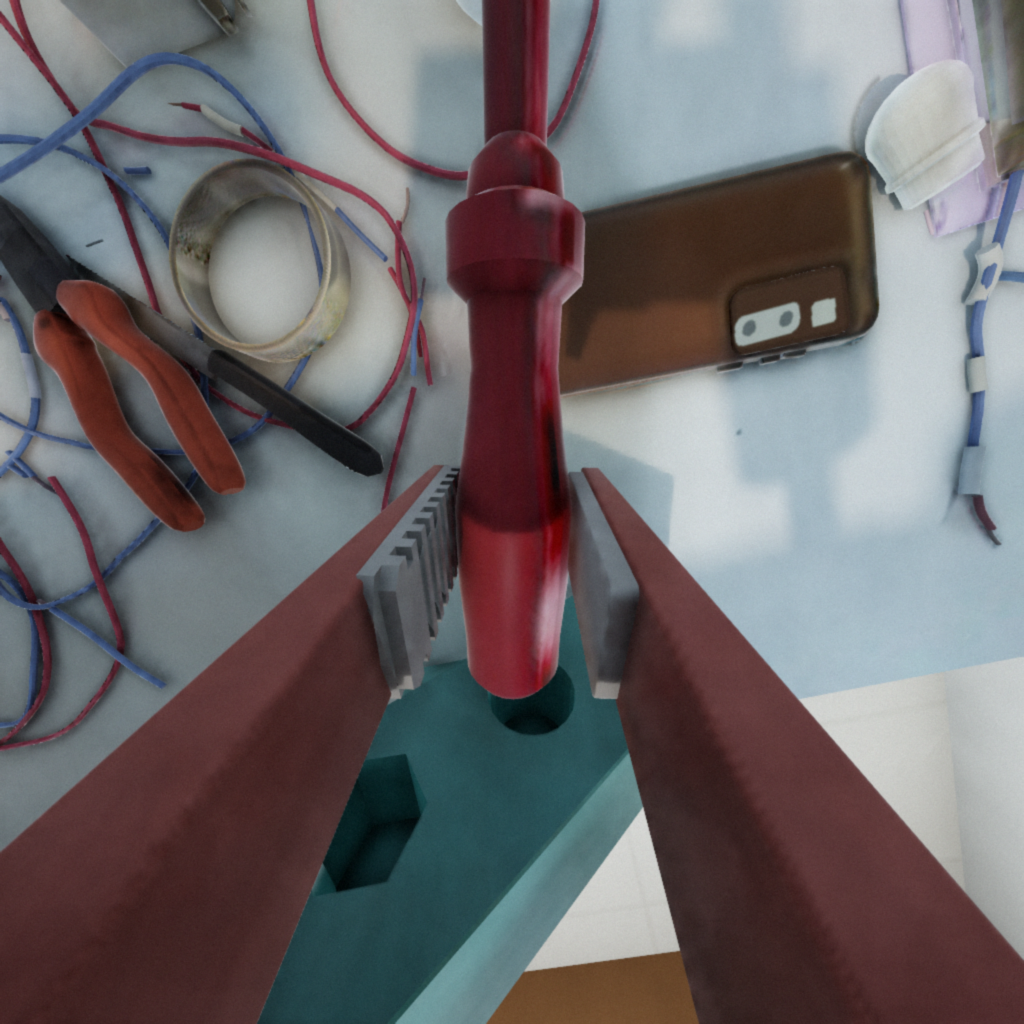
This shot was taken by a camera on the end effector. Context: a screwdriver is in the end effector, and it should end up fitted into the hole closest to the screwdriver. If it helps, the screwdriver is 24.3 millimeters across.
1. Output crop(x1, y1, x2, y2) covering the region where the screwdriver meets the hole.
crop(230, 350, 850, 970)
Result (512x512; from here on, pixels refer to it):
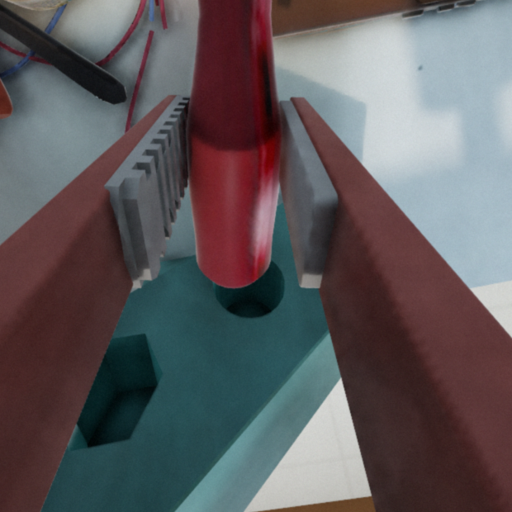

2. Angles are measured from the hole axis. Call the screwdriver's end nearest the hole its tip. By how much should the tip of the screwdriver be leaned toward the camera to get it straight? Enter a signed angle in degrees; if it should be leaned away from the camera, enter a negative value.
-4°

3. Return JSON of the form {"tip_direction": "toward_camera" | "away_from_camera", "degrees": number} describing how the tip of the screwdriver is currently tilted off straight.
{"tip_direction": "toward_camera", "degrees": 4}

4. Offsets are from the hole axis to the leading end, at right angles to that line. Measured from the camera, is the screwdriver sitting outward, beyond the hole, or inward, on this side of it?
Inward

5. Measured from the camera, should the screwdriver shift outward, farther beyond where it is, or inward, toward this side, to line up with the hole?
Outward

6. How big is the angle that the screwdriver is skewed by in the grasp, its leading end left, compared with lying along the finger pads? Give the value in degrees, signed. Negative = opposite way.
0

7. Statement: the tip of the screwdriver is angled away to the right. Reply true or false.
false

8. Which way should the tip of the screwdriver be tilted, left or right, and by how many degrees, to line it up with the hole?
Right, 2 degrees
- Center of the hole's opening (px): (248, 280)
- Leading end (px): (233, 264)
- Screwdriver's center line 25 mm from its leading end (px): (234, 195)
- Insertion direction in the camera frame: [0.02, 0.92, 0.39]
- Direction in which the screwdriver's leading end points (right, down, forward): [0.00, 0.94, 0.33]
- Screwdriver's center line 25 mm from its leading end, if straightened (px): (231, 199)
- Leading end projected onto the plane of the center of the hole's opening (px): (234, 295)
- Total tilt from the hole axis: 4 degrees
